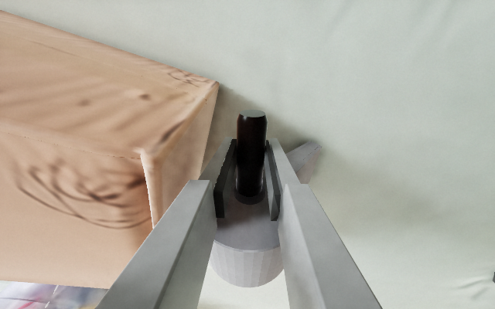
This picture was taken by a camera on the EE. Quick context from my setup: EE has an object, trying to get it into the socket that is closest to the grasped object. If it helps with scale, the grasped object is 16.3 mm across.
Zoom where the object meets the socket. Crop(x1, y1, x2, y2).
crop(190, 80, 320, 210)
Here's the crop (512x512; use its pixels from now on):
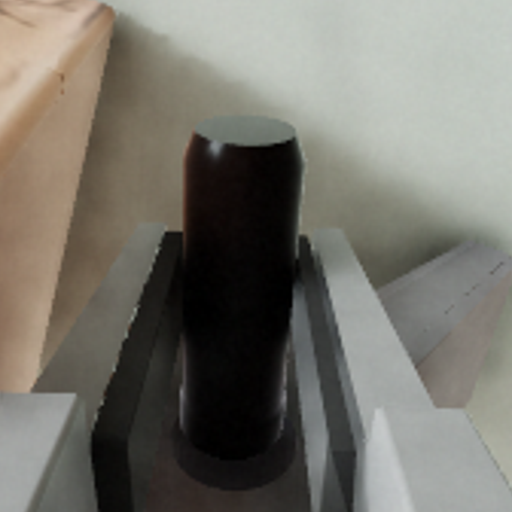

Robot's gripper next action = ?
Move the object 0.3 cm toward the camera. Then push it straight in.
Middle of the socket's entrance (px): (233,437)
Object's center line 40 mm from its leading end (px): (242,185)
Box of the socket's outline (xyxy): [169, 392, 297, 490]
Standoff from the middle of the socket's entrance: 0.0 cm
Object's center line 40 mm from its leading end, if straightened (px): (240,188)
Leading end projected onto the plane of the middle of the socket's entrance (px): (231,421)
